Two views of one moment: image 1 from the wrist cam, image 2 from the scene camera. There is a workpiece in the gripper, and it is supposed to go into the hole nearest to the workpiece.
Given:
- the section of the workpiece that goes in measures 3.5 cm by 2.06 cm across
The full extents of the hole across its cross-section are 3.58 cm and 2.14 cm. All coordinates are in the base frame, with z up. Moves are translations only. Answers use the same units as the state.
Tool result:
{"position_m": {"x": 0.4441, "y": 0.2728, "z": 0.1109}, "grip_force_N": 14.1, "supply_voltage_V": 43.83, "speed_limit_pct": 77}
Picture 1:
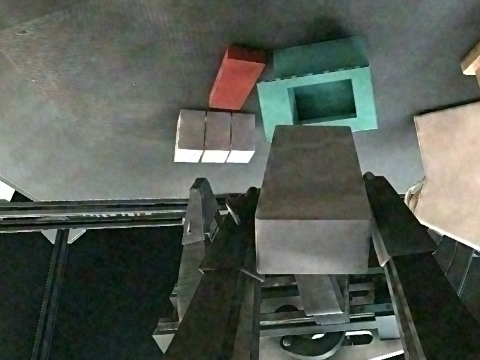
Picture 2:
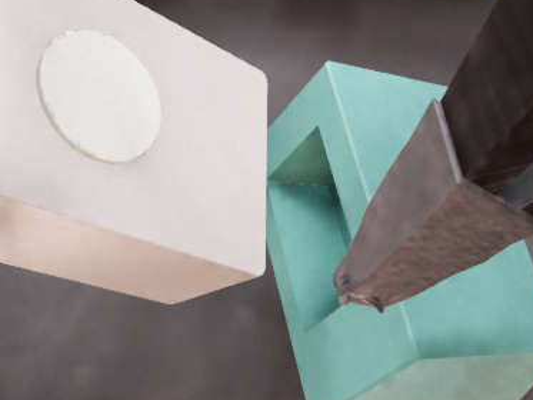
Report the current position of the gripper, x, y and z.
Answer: {"x": 0.4441, "y": 0.2728, "z": 0.1109}
